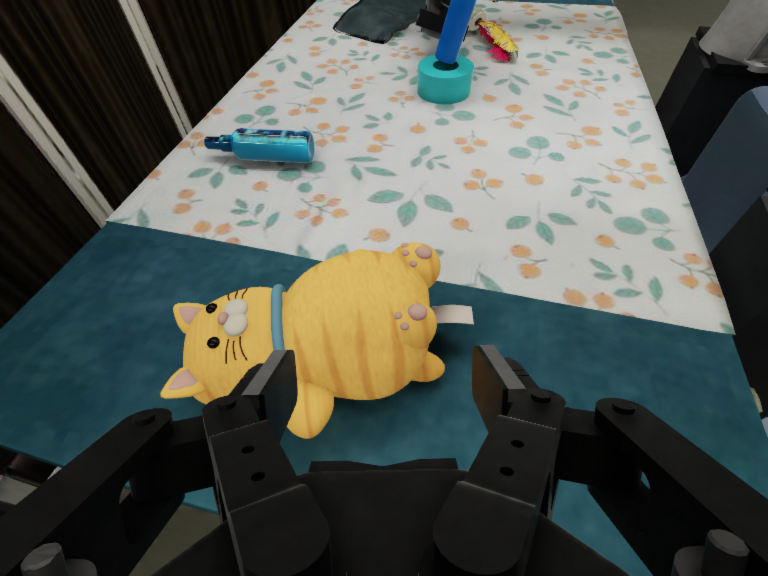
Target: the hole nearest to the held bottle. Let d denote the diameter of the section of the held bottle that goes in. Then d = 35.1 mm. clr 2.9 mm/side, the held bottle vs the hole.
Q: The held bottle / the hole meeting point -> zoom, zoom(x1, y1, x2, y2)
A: zoom(390, 0, 510, 120)
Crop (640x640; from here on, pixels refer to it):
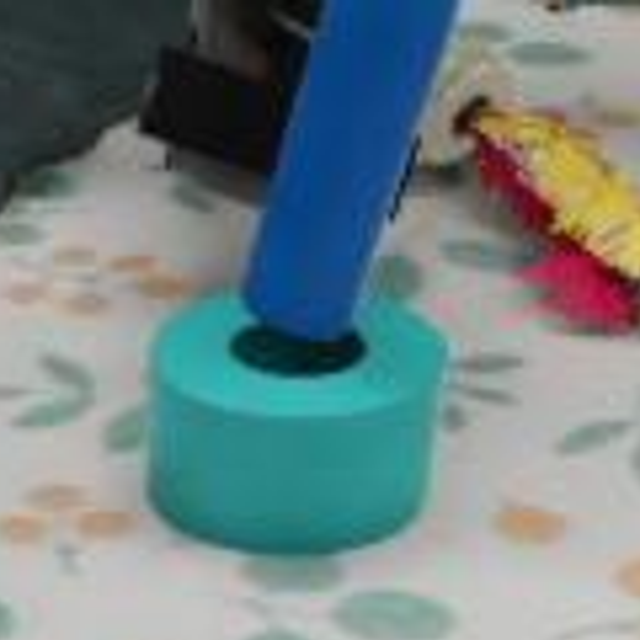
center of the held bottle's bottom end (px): (292, 318)
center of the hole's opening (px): (297, 347)
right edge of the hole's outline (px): (367, 349)
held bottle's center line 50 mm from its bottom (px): (352, 127)
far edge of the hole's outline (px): (300, 318)
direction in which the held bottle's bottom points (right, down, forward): [-0.23, 0.67, 0.71]
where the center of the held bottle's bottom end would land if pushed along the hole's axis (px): (290, 343)
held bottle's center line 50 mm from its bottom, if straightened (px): (308, 126)

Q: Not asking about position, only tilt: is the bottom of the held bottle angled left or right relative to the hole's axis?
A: left

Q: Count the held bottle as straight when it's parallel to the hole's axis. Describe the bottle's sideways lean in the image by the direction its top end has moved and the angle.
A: Right, 14°

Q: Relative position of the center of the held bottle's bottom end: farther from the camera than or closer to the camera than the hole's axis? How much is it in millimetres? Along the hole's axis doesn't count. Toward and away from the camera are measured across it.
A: Can't tell exactly from this view: probably between 5 mm closer and 11 mm farther. I'd look again from closer, or from another side.

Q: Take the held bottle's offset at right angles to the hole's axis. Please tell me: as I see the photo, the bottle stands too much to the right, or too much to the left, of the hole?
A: Too much to the left

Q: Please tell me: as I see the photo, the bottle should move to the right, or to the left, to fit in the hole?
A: To the right

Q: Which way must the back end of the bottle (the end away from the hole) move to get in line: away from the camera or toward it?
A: Toward it
